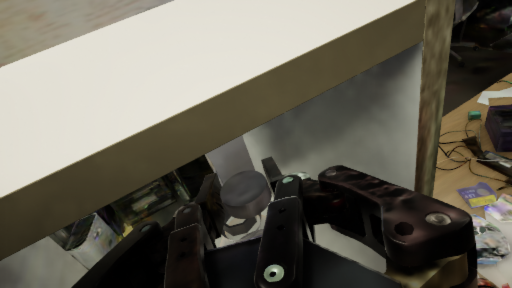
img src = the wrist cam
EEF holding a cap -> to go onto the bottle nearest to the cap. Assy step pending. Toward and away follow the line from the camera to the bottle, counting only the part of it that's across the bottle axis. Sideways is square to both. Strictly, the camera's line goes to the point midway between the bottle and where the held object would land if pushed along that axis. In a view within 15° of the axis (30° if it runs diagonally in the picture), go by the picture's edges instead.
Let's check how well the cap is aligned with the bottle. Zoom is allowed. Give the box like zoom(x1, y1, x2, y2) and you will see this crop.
zoom(210, 150, 320, 260)
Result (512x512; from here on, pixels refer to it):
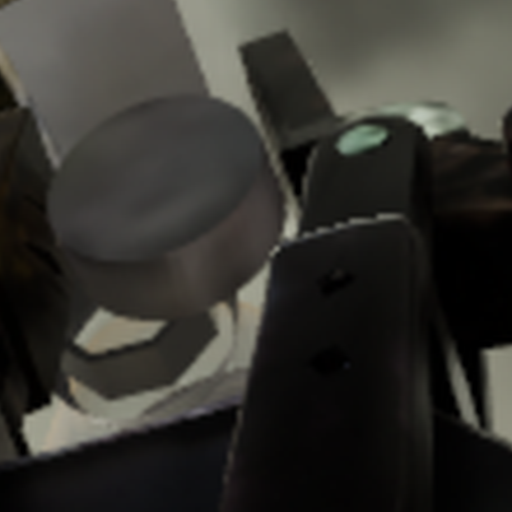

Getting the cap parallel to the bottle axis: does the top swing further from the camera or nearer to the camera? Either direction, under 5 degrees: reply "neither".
neither

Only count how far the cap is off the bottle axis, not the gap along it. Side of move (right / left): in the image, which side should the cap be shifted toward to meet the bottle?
Left

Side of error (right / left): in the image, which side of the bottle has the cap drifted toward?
Right

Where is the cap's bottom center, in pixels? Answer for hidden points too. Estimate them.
(180, 232)

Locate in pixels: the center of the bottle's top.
(120, 289)

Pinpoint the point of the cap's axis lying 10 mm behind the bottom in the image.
(155, 177)

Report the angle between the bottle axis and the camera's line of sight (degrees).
45 degrees

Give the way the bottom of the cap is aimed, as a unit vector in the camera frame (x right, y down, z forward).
[0.29, 0.78, 0.56]

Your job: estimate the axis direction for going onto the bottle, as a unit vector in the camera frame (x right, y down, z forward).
[0.28, 0.78, 0.56]

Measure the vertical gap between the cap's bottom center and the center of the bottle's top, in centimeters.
0.6 cm

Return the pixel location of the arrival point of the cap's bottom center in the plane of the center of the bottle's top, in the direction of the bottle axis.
(194, 263)

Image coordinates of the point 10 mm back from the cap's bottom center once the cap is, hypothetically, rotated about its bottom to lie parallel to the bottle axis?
(156, 176)

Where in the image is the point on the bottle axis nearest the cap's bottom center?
(105, 258)
